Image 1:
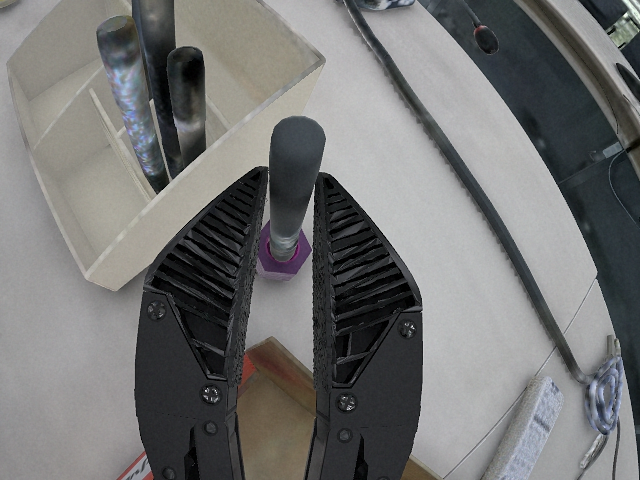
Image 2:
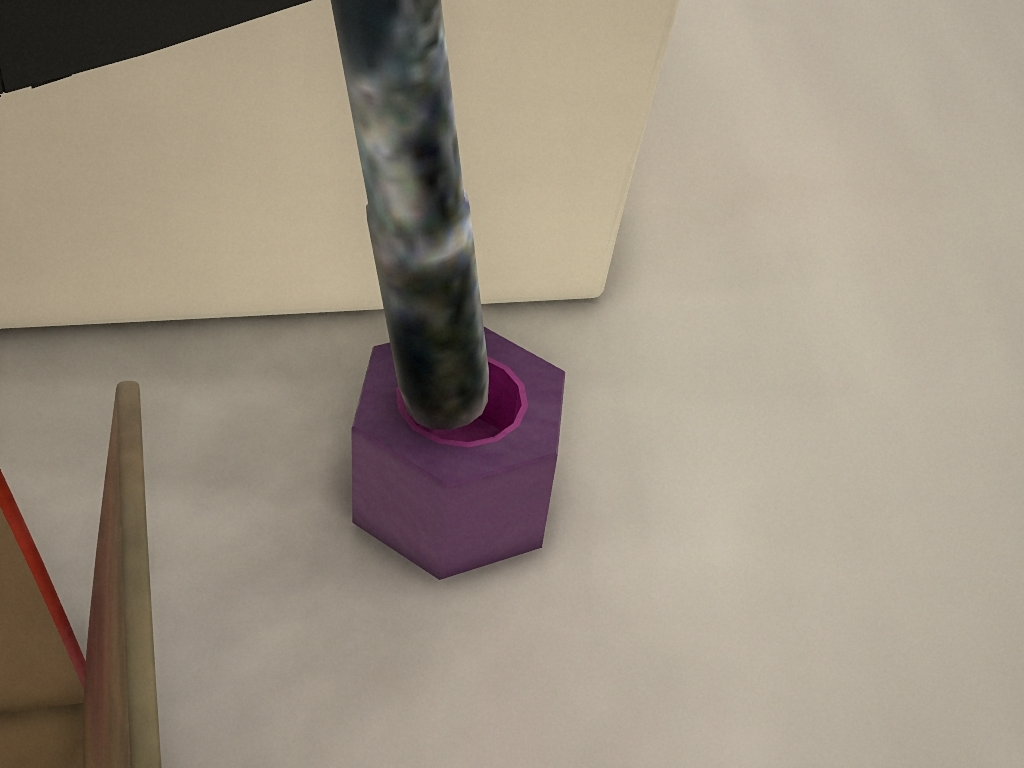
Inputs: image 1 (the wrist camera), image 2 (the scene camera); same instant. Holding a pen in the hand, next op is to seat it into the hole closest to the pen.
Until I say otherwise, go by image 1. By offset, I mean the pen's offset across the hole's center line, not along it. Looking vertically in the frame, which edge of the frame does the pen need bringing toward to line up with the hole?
The top edge
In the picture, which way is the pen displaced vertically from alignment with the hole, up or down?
Down
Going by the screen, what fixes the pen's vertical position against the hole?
Bring it higher
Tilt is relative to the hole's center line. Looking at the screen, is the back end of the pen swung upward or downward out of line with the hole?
downward
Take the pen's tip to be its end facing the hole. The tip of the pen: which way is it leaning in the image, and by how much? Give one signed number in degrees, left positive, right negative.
-8°
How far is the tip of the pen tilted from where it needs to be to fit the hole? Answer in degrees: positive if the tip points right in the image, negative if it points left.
+8°
